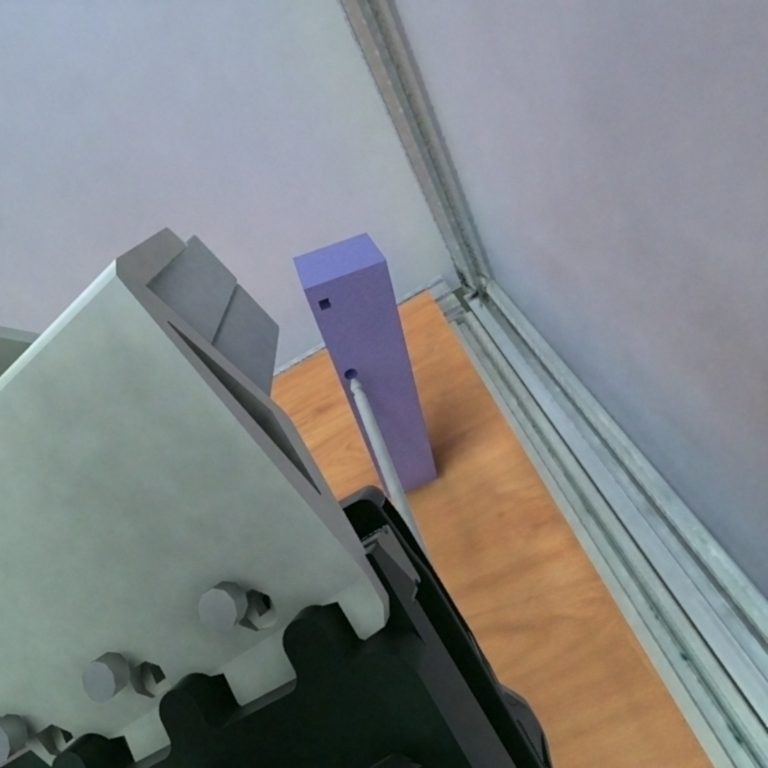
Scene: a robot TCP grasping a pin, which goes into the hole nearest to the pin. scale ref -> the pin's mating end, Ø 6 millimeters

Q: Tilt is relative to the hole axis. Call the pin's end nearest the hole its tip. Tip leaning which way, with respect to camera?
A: Toward the camera.

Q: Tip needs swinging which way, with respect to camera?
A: Away from the camera.

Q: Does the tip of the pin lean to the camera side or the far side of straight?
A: It leans to the camera side, by 11°.
